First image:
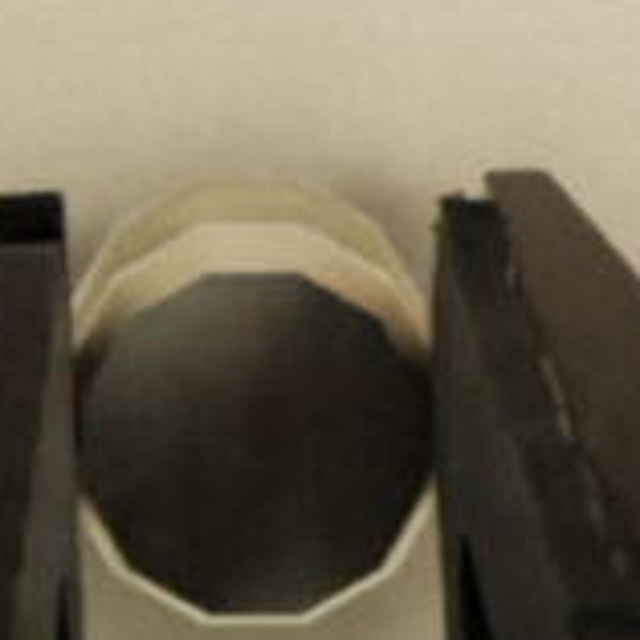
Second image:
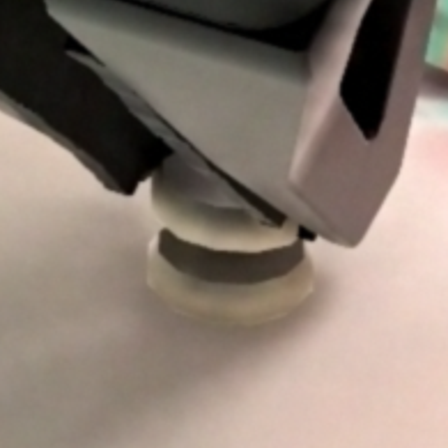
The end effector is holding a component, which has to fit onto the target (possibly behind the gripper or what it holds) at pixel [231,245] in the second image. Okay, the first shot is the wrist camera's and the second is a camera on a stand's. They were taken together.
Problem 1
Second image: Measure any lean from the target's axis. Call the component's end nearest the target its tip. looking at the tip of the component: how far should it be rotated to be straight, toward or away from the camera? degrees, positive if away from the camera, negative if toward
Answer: +3°
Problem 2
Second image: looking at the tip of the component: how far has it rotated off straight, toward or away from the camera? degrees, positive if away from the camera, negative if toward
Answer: -3°
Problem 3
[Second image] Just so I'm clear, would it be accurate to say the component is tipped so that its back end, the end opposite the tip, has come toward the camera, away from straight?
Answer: No
